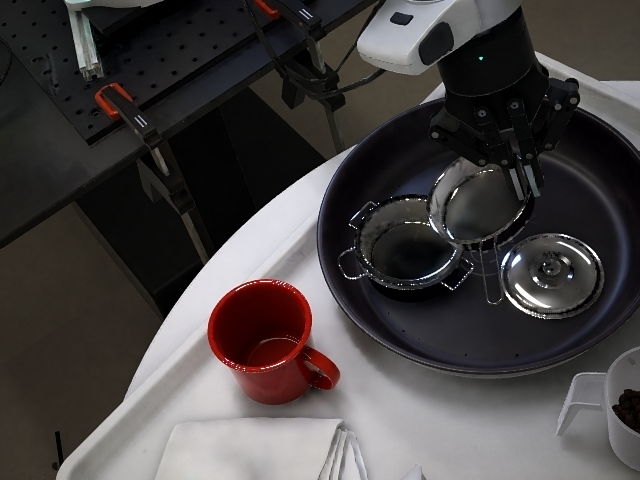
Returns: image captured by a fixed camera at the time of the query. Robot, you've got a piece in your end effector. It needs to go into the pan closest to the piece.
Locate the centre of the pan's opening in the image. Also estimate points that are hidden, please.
[486, 219]

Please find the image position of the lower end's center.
[487, 209]

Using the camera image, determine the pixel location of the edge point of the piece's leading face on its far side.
[485, 170]

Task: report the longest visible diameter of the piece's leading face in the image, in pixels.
99

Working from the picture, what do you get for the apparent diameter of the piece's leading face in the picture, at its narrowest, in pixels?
75

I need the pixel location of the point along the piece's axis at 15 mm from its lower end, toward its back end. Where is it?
[481, 200]

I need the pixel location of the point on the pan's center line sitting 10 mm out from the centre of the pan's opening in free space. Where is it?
[485, 212]

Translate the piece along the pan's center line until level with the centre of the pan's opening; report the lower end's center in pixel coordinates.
[488, 221]

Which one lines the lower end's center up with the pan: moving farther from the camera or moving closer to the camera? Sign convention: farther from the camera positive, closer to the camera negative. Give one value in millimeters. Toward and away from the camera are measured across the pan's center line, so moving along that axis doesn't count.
2.4

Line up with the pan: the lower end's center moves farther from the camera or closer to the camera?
farther

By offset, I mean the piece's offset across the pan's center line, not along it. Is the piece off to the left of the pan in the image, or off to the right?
It's off to the right.

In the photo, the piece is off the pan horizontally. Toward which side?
The right side

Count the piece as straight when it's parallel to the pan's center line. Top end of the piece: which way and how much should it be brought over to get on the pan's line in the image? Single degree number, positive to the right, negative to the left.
20°

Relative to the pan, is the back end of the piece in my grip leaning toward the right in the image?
No
